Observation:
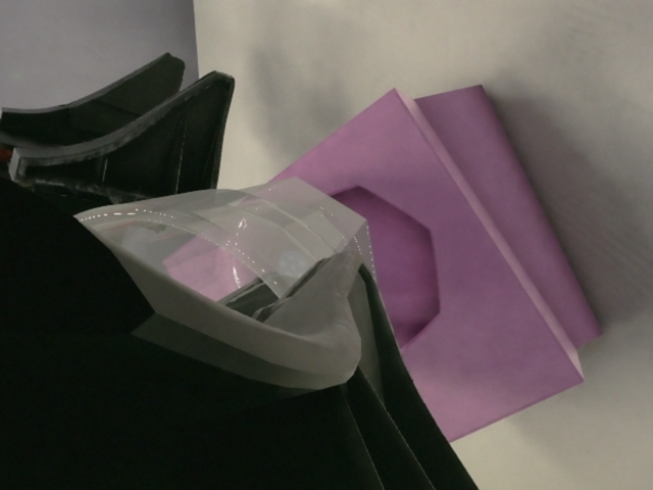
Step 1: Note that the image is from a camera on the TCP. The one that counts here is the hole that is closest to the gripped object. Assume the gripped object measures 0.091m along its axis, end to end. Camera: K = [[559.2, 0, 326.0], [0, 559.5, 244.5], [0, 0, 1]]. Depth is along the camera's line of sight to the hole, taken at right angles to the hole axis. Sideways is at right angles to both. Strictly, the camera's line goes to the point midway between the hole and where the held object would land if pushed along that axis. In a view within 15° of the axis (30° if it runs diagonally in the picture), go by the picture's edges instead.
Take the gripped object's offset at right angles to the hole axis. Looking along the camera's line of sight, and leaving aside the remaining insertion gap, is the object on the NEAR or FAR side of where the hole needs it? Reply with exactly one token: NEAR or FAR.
FAR
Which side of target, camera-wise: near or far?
Far.
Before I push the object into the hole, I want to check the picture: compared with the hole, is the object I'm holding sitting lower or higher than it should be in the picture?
higher
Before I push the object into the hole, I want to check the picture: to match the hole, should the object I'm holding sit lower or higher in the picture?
lower
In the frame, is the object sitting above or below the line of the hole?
Above
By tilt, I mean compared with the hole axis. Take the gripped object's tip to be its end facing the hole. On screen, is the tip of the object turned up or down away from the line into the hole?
up
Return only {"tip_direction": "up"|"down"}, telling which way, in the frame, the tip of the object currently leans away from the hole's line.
{"tip_direction": "up"}
